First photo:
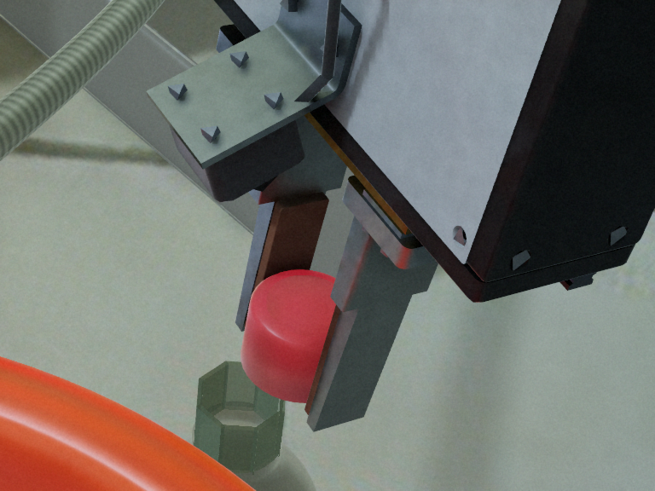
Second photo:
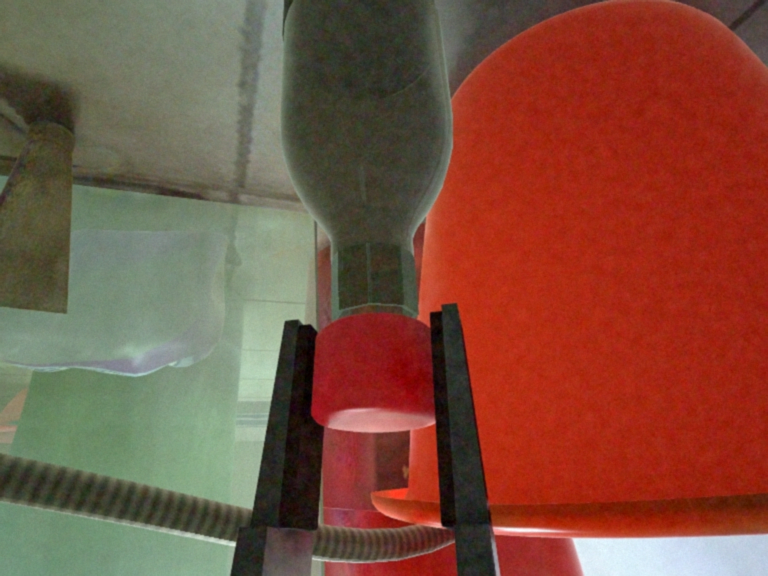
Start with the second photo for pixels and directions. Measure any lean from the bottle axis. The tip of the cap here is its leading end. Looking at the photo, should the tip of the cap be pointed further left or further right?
It should be pointed further left.
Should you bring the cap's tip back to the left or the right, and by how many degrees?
The left, 2°
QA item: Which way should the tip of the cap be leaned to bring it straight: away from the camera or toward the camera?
The tip should be leaned 5° toward the camera.
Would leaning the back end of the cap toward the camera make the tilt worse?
Yes
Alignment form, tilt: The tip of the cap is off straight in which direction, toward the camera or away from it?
The tip is off straight by 5° away from the camera.
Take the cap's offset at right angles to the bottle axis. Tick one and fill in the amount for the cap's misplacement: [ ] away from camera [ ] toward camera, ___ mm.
Toward camera, 15 mm
